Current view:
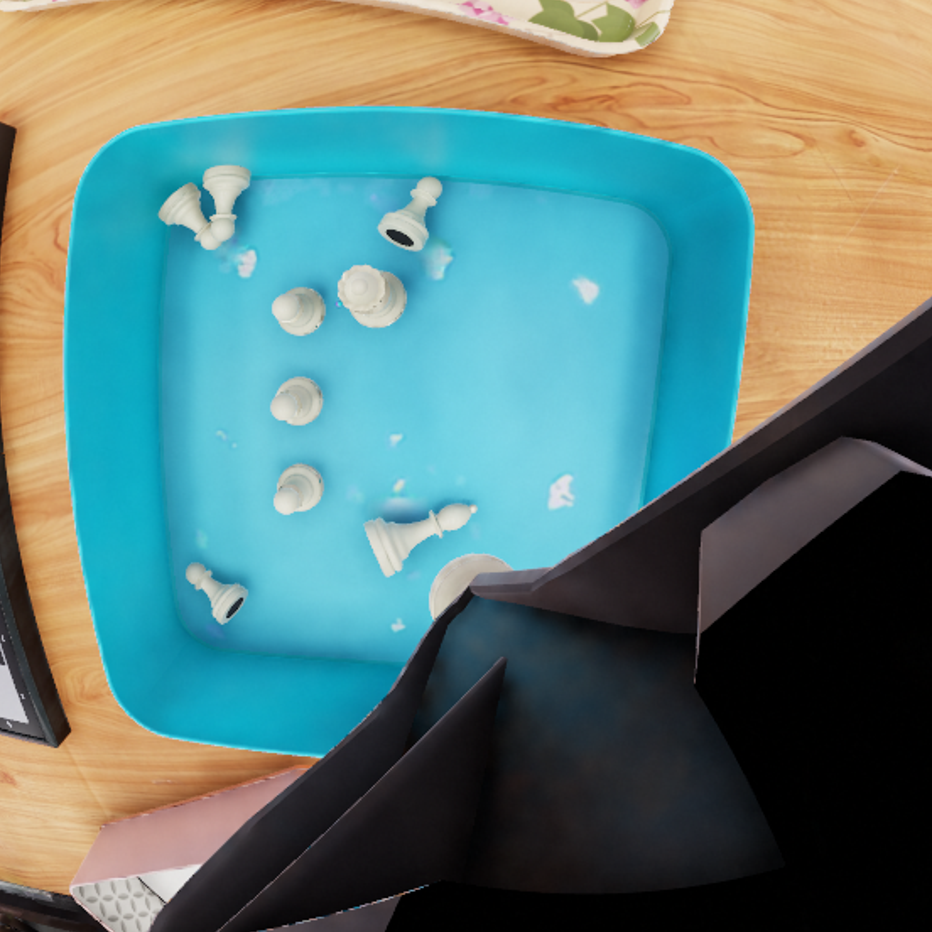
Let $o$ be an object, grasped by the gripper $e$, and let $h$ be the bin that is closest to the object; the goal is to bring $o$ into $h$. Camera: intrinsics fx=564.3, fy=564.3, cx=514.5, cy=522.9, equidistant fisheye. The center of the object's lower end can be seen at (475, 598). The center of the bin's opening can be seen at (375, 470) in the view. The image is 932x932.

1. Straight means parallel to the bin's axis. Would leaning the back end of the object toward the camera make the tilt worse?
Yes
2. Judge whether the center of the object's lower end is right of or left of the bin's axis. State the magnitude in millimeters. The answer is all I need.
26 mm right
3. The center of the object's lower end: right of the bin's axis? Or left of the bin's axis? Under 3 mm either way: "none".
right
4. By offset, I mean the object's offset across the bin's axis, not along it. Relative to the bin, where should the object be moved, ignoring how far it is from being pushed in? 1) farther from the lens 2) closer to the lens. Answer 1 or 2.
2
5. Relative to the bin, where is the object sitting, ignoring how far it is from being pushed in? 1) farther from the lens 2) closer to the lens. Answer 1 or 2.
1
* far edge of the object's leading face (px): (469, 642)
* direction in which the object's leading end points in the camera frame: [-0.29, -0.15, 0.95]
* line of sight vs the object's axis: 21°
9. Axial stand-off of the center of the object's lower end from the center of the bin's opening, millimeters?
Unclear when looking along the axis: about 14 to 28 mm. A side view would help.
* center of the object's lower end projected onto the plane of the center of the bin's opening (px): (470, 558)
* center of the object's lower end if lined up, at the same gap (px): (360, 495)
